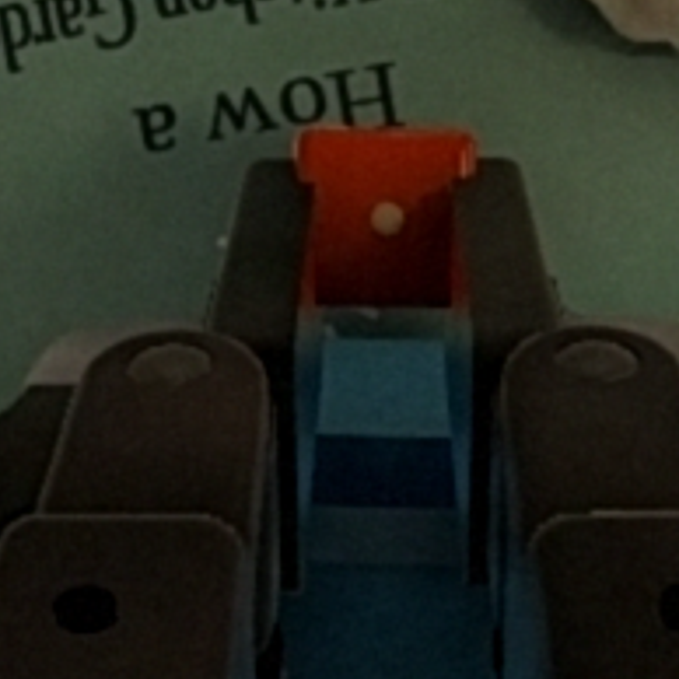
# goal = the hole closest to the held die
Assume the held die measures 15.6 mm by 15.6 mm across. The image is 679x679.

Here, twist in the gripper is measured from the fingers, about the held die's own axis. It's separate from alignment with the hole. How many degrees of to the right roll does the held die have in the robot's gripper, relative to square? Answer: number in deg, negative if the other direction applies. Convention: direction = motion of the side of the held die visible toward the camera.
5

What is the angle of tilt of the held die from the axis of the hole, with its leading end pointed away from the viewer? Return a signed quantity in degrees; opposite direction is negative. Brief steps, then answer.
If it were straight, the held die would be seen about 78° from end-on
It's seen about 85° from end-on
Its tail end leans 85 - 78 = 7° away from the viewer, so its leading end points toward the viewer
=> -7

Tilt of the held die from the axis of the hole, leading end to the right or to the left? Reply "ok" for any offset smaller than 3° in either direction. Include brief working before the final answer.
Leading end at (378, 302)
10 mm back along its center line: (380, 191)
If it were straight, that would be at (380, 192)
The difference has a component of 0.6 px to the left
At about 11.18 px/mm, that's 0.6 / 11.18 = 0.1 mm
Its tail end leans asin(0.1 / 10) = 1° that way, so its leading end points to the right
=> ok
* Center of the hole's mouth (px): (379, 469)
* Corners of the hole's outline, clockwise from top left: (277, 432), (488, 438), (498, 510), (253, 503)
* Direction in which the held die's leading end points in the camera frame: [-0.02, 1.00, 0.06]
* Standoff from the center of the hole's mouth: 15.7 mm
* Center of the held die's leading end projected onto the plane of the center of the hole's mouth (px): (375, 468)
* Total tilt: 7°
